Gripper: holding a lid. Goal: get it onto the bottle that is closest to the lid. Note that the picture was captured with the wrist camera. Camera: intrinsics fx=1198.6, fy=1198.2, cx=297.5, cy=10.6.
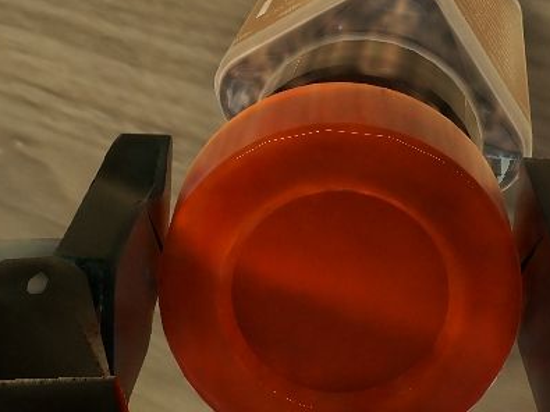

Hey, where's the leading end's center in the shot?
[339, 243]

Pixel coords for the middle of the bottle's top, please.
[356, 180]

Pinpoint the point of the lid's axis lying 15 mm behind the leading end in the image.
[338, 294]

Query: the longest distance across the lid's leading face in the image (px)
337 px

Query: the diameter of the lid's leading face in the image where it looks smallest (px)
312 px

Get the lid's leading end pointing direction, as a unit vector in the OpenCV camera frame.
[0.04, -0.22, 0.97]

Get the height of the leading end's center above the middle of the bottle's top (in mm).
23 mm

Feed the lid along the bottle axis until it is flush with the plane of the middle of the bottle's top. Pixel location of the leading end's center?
[357, 170]

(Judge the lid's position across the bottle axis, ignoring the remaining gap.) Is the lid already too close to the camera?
Yes

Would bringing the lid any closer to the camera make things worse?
Yes

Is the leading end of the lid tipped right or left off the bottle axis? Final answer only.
Left

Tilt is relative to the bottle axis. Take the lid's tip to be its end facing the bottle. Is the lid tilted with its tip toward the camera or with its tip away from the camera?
It's tilted 6° with its tip away from the camera.

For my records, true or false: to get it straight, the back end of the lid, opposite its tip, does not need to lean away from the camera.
False
